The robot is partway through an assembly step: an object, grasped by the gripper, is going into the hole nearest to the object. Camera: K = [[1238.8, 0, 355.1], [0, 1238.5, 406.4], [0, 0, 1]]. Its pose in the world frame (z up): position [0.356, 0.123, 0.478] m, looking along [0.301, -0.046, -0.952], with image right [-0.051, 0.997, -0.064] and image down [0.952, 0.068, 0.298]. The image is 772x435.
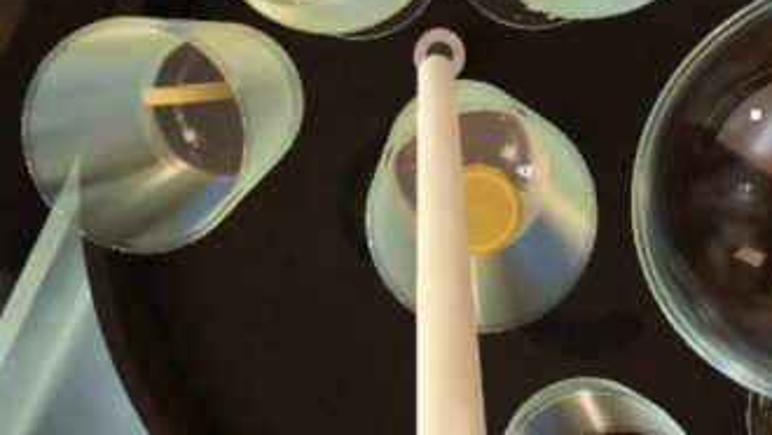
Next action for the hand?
Swing the object's back end 14 deg toward the top of the picture, pivoting on its leading end. Shift the object 0.8 mm to the right. Then push it straight in.

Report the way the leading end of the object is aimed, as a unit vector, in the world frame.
[-0.23, -0.03, -0.97]

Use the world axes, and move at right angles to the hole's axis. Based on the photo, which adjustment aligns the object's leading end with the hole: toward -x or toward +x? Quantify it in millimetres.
0.5 mm +x

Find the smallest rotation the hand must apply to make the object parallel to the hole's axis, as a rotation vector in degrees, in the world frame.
[2, -13, 0]

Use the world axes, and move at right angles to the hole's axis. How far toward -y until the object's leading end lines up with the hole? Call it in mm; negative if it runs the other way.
-0.8
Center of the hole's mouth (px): (439, 55)
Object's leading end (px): (436, 72)
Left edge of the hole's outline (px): (424, 55)
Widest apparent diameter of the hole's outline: 30 px
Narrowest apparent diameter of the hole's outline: 28 px
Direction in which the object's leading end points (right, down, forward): [0.04, -0.51, 0.86]

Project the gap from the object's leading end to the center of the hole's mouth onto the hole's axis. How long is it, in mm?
Can't tell exactly when looking along the axis: about 144 to 188 mm. A side view would help.
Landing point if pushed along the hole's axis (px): (437, 54)
